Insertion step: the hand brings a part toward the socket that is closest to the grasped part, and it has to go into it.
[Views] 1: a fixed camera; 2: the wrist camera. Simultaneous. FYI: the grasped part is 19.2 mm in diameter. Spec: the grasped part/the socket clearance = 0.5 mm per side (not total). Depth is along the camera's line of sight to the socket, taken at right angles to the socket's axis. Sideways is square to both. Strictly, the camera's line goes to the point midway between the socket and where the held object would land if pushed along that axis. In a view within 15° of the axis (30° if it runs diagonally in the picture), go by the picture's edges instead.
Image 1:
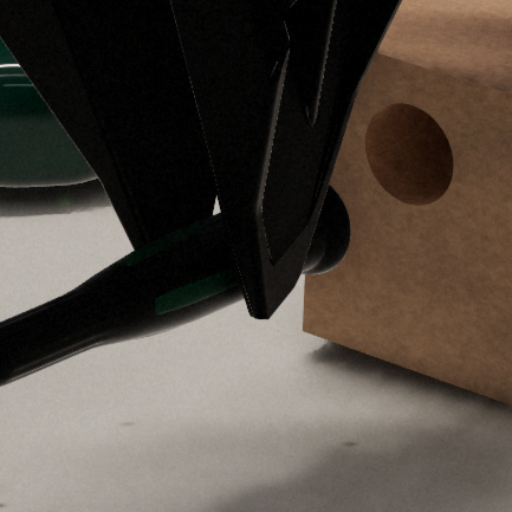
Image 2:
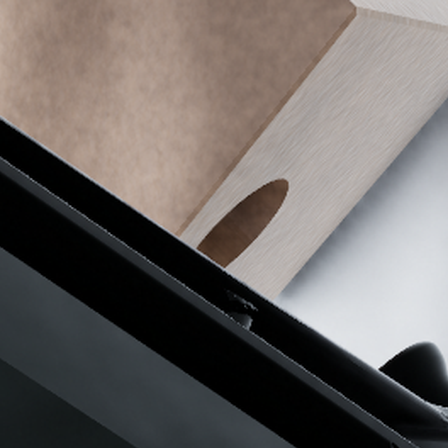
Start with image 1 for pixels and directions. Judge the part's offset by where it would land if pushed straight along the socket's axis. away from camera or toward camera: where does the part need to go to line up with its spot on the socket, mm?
toward camera, 5 mm
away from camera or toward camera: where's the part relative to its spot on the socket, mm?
away from camera, 5 mm
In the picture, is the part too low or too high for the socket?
It's too low in the picture.
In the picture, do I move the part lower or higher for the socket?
Move it higher in the picture.
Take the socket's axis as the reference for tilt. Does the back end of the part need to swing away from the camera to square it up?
Yes
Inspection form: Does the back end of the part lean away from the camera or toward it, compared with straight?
The back end leans 3° toward the camera.
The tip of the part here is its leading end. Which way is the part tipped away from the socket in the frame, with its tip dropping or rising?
dropping
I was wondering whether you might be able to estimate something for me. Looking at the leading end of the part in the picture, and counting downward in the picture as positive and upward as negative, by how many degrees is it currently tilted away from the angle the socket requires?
+3°
